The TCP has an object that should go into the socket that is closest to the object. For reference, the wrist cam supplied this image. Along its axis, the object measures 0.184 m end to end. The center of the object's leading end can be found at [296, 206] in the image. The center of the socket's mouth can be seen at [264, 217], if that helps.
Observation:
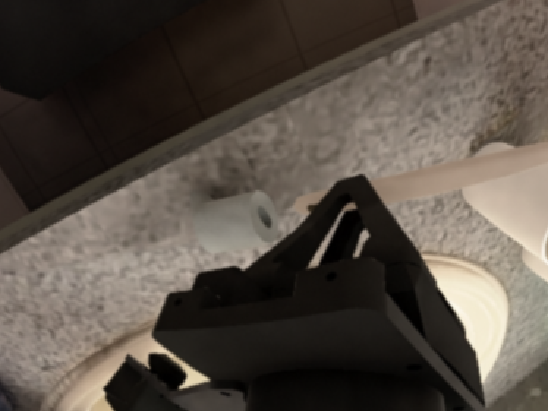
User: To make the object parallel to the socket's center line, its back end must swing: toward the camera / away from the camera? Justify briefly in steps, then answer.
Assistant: If it were straight, the object would be seen about 65° from end-on
It's seen about 56° from end-on
Its back end leans 65 - 56 = 9° toward the camera, so its leading end points away from the camera
Answer: Away

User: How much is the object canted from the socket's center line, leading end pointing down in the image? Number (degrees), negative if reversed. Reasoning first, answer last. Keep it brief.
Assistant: Leading end at [296, 206]
50 mm back along its center line: [388, 189]
If it were straight, that would be at [392, 182]
The difference has a component of 5.6 px down in the image
At about 2.19 px/mm, that's 5.6 / 2.19 = 2.6 mm
Its back end leans asin(2.6 / 50) = 3° that way, so its leading end points up in the image
Answer: -3

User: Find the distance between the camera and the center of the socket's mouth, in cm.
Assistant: 21.4 cm

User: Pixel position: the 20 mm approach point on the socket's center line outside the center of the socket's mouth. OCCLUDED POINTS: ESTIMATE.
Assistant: [298, 209]

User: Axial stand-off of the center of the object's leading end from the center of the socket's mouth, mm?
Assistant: 19.1 mm

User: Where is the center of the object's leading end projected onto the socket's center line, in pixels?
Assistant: [297, 209]

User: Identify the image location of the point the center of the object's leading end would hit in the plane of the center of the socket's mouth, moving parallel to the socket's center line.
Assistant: [263, 214]
